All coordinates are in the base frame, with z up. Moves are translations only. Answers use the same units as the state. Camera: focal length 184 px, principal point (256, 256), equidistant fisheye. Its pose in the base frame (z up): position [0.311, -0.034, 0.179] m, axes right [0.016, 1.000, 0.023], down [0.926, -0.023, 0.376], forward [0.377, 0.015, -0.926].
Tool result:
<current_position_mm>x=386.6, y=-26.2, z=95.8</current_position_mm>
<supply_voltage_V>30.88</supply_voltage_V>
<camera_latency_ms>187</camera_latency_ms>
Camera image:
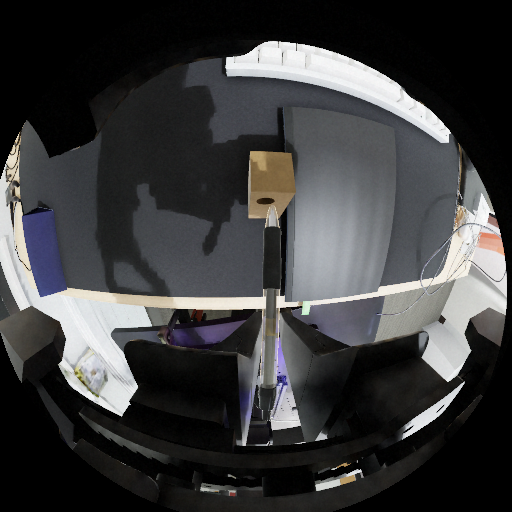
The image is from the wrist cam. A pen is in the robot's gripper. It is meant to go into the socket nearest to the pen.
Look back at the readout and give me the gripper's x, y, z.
x=386.6, y=-26.2, z=95.8
